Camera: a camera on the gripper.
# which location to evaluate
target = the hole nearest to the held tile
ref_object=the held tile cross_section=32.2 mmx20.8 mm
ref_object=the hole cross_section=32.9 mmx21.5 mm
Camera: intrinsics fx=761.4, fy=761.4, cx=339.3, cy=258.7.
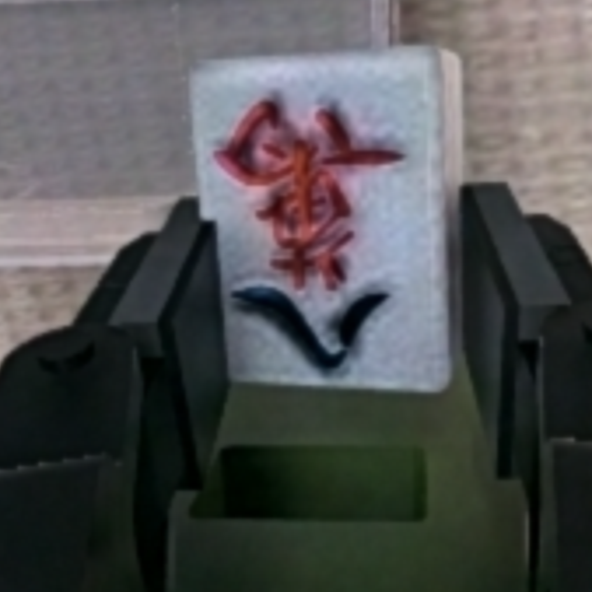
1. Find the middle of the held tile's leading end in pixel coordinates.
(346, 363)
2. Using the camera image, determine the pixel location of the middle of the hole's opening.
(314, 479)
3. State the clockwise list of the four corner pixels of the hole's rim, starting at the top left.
(221, 445), (424, 446), (428, 521), (184, 518)
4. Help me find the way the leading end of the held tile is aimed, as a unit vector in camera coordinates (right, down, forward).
[0.05, 0.98, 0.20]
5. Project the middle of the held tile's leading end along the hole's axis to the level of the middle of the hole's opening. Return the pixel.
(350, 477)
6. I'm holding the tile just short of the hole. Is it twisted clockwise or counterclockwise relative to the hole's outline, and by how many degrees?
Clockwise, 11 degrees.
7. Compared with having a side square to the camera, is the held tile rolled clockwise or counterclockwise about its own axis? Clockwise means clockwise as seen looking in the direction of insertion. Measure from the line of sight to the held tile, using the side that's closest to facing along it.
Clockwise
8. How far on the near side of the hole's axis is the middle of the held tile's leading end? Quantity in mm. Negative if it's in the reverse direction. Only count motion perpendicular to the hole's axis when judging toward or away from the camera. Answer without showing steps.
0.0
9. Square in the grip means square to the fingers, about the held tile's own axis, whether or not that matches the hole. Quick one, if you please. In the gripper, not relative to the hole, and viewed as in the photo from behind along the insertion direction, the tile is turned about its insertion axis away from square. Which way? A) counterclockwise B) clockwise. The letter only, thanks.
B
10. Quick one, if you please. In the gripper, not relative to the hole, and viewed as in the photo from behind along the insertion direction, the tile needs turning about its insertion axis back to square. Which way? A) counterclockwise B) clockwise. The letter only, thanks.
A
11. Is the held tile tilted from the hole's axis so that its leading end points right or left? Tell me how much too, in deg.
Right, 1°
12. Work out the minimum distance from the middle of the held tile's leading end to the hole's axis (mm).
5.4 mm
